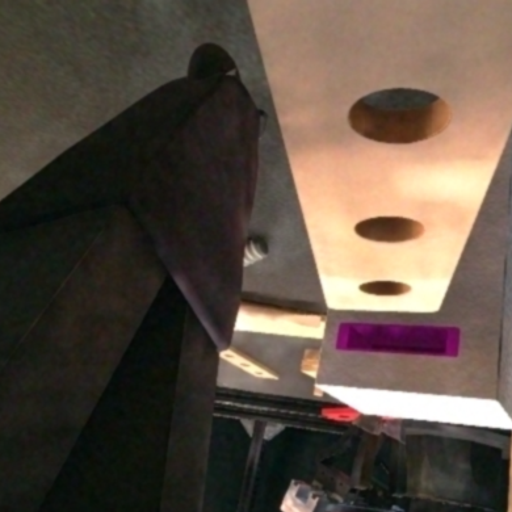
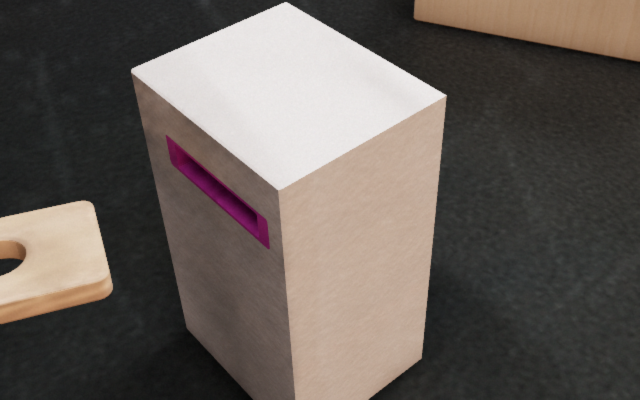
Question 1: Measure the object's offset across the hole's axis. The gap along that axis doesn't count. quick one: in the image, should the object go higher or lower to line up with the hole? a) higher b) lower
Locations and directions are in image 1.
b

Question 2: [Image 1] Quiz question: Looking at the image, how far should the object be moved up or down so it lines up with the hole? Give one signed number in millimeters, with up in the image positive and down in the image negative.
-2 mm

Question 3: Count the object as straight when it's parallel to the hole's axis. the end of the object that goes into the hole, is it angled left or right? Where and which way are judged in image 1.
left

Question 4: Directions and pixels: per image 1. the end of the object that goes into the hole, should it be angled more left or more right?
right

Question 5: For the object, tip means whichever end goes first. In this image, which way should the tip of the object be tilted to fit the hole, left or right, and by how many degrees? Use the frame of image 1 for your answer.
Right, 19 degrees

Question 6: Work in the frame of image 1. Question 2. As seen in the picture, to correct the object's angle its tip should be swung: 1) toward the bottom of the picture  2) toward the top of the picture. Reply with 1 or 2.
1

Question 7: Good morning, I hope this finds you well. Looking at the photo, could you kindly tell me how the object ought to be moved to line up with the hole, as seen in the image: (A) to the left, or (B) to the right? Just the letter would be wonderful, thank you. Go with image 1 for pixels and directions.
A

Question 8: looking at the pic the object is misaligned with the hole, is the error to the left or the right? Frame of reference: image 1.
to the right

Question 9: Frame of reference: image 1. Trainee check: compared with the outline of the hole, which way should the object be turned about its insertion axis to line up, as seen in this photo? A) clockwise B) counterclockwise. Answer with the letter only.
A
